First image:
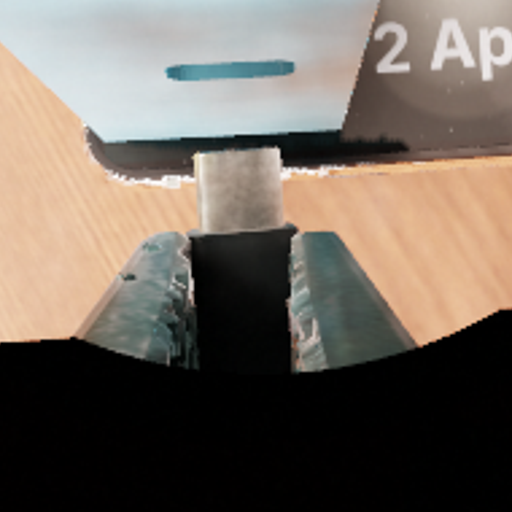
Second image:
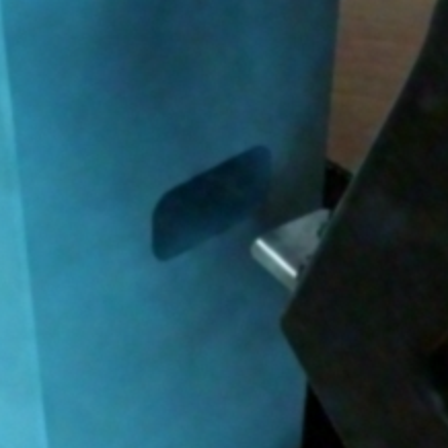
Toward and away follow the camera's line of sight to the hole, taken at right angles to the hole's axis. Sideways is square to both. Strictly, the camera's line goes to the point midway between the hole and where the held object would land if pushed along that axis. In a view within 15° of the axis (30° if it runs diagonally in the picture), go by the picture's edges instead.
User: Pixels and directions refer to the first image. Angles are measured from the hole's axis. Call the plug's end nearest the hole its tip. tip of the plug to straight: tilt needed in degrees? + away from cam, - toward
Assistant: +12°
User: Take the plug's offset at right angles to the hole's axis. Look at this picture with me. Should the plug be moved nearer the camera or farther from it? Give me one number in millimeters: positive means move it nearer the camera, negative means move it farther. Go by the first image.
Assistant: -2.0 mm
